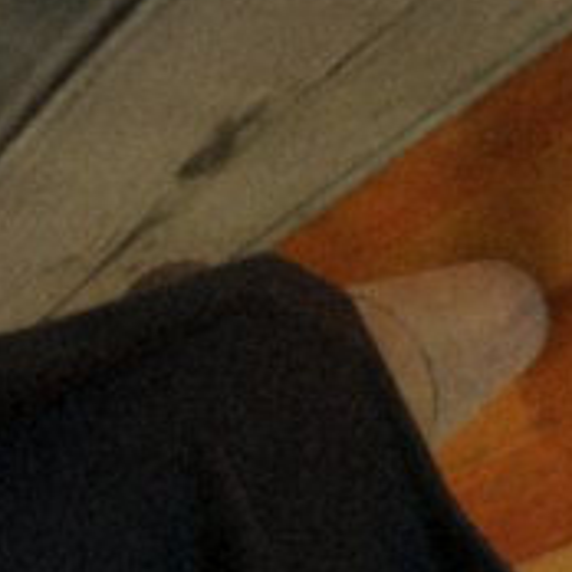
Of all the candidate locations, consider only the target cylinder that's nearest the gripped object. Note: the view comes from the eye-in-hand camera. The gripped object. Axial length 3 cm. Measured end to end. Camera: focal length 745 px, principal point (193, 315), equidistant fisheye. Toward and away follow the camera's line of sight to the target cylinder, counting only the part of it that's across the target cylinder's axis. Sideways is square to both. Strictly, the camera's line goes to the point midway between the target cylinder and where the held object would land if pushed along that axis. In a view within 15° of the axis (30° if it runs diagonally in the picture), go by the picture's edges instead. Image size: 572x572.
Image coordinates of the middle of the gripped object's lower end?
(335, 409)

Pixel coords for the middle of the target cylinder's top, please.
(336, 397)

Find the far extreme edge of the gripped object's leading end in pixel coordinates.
(257, 448)

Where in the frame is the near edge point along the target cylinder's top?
(425, 352)

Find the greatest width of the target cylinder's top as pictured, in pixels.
210 px

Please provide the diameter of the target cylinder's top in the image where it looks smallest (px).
184 px

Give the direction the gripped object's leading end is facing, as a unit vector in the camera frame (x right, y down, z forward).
[0.72, 0.13, 0.68]

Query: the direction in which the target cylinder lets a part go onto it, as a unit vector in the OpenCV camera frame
[0.59, -0.11, 0.80]

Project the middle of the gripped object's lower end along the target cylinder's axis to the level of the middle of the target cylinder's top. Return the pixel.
(358, 397)

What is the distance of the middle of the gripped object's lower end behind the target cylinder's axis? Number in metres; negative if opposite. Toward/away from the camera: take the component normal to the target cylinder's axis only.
-0.0031

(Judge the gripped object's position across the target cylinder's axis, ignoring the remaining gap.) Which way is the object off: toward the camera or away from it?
Toward the camera, 3.1 mm.

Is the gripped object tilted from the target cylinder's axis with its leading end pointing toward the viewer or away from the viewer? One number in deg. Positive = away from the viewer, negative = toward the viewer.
-3

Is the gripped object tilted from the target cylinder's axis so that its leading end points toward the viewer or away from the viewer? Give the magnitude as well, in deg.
toward, 3 deg

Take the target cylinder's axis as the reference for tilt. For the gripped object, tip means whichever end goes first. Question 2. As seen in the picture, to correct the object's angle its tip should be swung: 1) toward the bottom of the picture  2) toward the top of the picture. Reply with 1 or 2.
2
